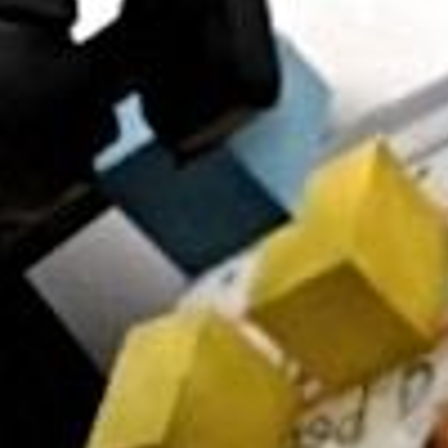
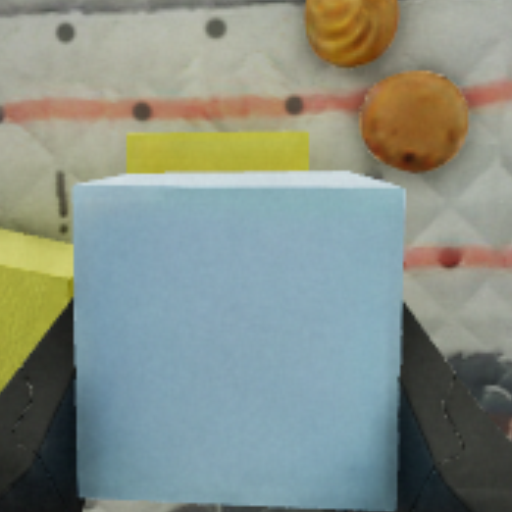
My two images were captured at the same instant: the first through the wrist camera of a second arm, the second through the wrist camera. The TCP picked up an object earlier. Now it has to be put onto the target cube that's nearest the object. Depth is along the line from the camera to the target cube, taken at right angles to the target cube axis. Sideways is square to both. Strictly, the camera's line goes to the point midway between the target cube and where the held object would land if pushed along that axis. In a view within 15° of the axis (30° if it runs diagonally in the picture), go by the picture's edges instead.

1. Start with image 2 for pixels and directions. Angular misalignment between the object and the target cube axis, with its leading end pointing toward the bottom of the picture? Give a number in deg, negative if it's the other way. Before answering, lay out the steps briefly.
Leading end at (238, 280)
50 mm back along its center line: (236, 335)
If it were straight, that would be at (237, 328)
The difference has a component of 6.3 px toward the bottom of the picture
At about 4.95 px/mm, that's 6.3 / 4.95 = 1.3 mm
Its tail end leans asin(1.3 / 50) = 1° that way, so its leading end points toward the top of the picture
So: -1
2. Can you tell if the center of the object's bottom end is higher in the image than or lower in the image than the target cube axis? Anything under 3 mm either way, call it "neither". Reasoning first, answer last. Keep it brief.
Leading end at (238, 280), target cube at (216, 222)
Gap along the axis ≈ 34.0 mm
Pushed straight on, it lands at (238, 261)
Its miss has a component of 38.9 px toward the bottom of the picture
Scale that way ≈ 2.97 px/mm
Offset = 38.9 / 2.97 = 13.1 mm
So: Lower
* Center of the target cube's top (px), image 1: (309, 223)
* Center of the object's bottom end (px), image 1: (261, 185)
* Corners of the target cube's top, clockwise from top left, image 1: (273, 192), (380, 134), (349, 257), (240, 315)
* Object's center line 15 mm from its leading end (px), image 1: (236, 160)
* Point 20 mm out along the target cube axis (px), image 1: (278, 190)
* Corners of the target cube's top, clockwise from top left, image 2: (124, 131), (310, 130), (309, 312), (126, 311)
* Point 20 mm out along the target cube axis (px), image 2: (214, 228)
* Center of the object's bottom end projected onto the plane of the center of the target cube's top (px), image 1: (315, 243)
